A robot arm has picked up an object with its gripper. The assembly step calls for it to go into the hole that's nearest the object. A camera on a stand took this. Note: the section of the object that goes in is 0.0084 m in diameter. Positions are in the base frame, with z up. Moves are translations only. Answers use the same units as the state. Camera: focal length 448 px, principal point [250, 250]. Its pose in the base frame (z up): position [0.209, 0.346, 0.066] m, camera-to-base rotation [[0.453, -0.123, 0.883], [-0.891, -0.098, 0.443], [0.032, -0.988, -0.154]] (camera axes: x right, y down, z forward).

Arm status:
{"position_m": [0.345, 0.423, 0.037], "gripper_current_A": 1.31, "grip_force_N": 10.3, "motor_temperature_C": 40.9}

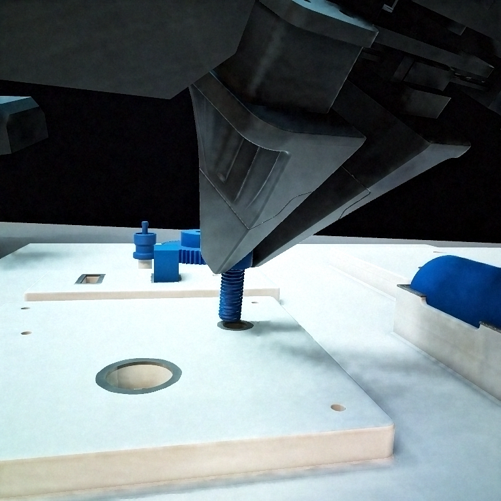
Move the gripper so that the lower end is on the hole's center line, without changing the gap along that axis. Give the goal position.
[0.343, 0.420, 0.037]
